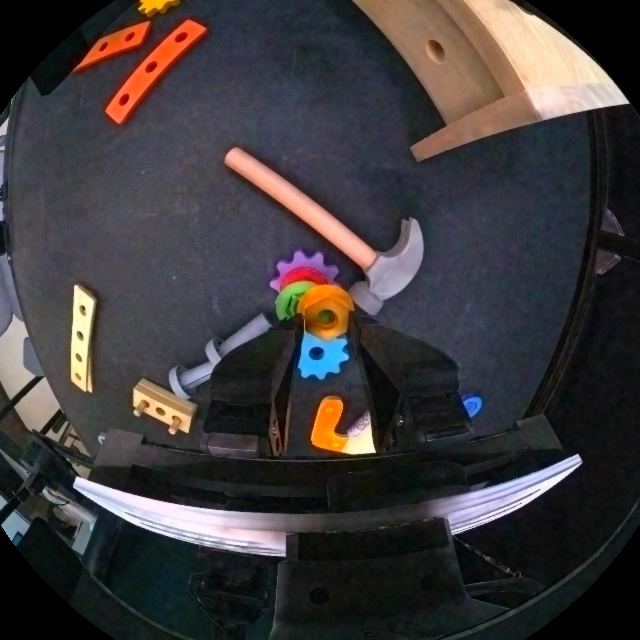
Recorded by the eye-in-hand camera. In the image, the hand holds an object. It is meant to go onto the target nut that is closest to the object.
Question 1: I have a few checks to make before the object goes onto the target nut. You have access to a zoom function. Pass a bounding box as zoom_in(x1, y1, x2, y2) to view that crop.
zoom_in(210, 210, 400, 400)
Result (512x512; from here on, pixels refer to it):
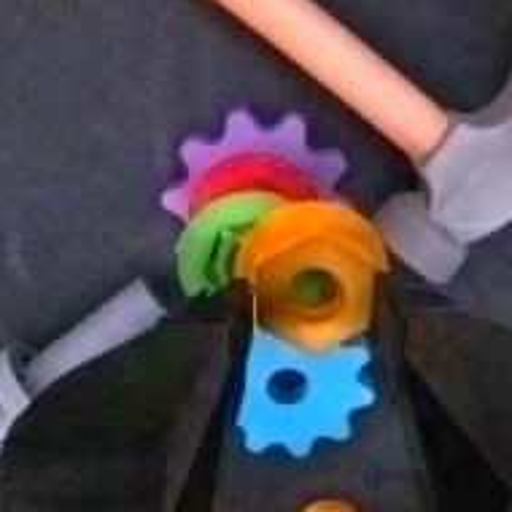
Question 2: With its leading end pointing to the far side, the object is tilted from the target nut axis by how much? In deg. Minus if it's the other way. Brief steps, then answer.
If it were straight, the object would be seen about 22° from end-on
It's seen about 23° from end-on
Its rear end leans 23 - 22 = 1° to the far side, so its leading end points to the near side
Answer: -1
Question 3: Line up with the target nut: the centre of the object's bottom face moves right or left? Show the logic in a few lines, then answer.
Leading end at (311, 274), target nut at (253, 266)
Gap along the axis ≈ 2.9 mm
Pushed straight on, it lands at (311, 269)
Its miss has a component of 57.4 px right
Scale that way ≈ 4.44 px/mm
Offset = 57.4 / 4.44 = 12.9 mm
Answer: left
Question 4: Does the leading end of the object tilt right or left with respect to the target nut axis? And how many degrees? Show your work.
Leading end at (311, 274)
10 mm back along its center line: (314, 292)
If it were straight, that would be at (313, 292)
The difference has a component of 0.4 px right
At about 4.79 px/mm, that's 0.4 / 4.79 = 0.1 mm
Its rear end leans asin(0.1 / 10) = 1° that way, so its leading end points left
Answer: 1 degree left
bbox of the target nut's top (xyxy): [177, 191, 330, 335]
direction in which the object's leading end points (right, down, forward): [-0.03, -0.41, 0.91]
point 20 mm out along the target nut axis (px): (250, 303)
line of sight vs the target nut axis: 22 degrees
